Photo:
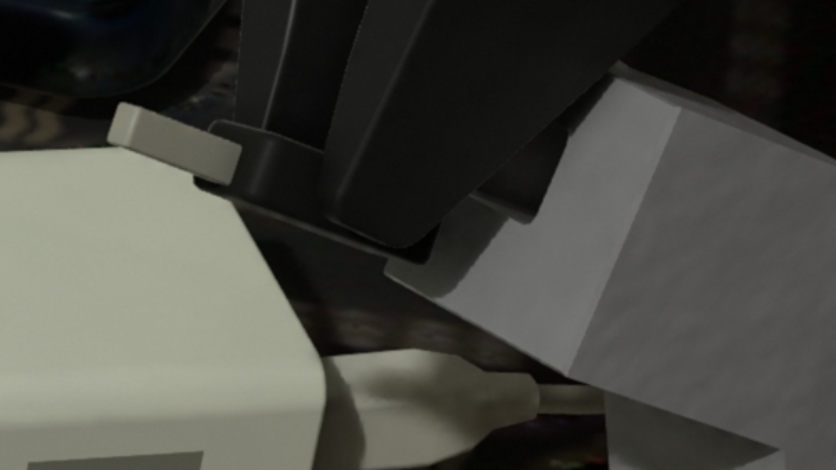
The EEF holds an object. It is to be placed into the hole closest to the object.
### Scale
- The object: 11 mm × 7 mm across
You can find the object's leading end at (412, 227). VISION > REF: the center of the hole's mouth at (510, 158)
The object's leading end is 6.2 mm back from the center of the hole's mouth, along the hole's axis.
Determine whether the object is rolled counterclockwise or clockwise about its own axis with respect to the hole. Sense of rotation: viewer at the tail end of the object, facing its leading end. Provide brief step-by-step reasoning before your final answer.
Across its leading end, its midline runs from (400, 262) to (423, 193)
Matched to the hole, that would run from (397, 260) to (426, 194)
So it's rolled about 8° counterclockwise
Answer: Counterclockwise

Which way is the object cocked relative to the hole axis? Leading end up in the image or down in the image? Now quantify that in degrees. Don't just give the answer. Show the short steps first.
Leading end at (412, 227)
30 mm back along its center line: (179, 140)
If it were straight, that would be at (175, 144)
The difference has a component of 5.8 px up in the image
At about 10.68 px/mm, that's 5.8 / 10.68 = 0.5 mm
Its tail end leans asin(0.5 / 30) = 1° that way, so its leading end points down in the image
Answer: Down, 1 degree

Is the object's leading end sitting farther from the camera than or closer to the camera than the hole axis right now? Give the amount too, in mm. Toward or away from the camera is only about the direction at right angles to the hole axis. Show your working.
Leading end at (412, 227), hole at (510, 158)
Gap along the axis ≈ 6.2 mm
Pushed straight in, it lands at (458, 244)
Its miss has a component of 19.5 px farther from the camera
Scale that way ≈ 6.48 px/mm
Offset = 19.5 / 6.48 = 3.0 mm
Answer: Farther, 3.0 mm

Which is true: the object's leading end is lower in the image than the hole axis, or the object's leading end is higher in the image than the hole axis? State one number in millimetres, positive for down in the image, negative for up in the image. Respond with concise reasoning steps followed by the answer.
Leading end at (412, 227), hole at (510, 158)
Gap along the axis ≈ 6.2 mm
Pushed straight in, it lands at (458, 244)
Its miss has a component of 98.3 px down in the image
Scale that way ≈ 10.28 px/mm
Offset = 98.3 / 10.28 = 9.6 mm
Answer: 9.6

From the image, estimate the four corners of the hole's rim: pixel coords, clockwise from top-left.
(489, 88), (573, 130), (531, 229), (448, 185)

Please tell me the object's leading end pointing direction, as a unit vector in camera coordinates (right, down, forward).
[0.69, 0.30, 0.66]

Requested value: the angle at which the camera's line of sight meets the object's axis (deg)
51 degrees

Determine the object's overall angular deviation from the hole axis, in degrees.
1 degree
